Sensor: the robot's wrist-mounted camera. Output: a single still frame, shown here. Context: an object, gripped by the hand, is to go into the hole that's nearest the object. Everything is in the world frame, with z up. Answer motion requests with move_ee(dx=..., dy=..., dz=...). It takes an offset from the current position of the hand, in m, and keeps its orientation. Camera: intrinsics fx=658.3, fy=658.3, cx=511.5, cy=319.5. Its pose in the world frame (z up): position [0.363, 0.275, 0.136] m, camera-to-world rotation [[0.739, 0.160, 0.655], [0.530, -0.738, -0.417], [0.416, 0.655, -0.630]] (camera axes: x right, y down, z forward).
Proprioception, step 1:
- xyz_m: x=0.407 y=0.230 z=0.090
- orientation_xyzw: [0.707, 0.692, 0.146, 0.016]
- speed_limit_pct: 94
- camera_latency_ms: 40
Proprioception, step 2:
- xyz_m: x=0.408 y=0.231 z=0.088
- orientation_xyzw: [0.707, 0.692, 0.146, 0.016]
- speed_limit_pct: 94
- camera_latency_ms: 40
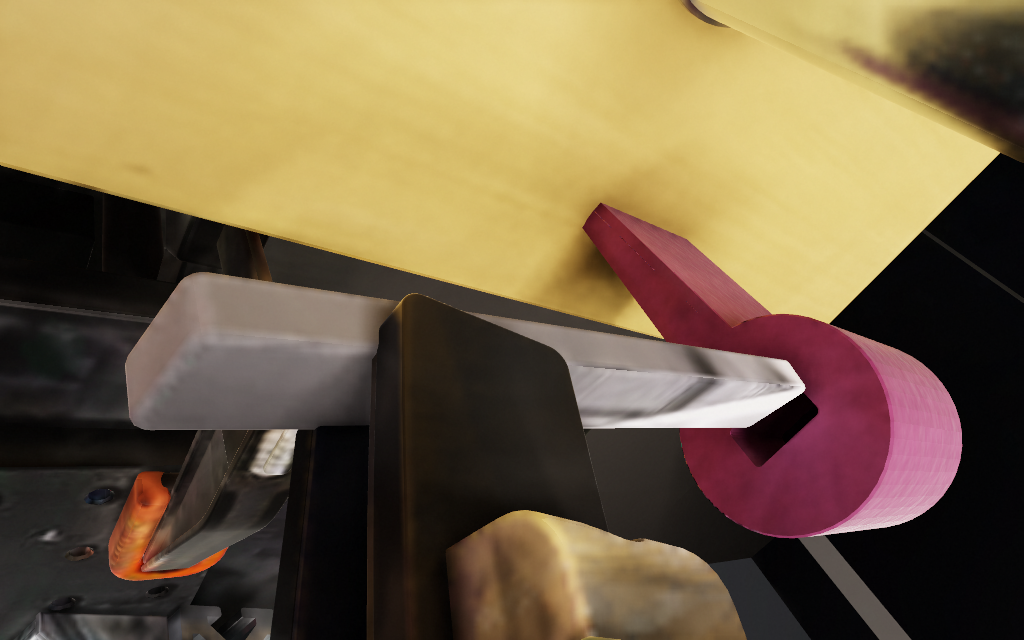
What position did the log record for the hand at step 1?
x=0.407 y=0.230 z=0.090

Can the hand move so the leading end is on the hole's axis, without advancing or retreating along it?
move_ee(dx=0.000, dy=-0.005, dz=0.004)
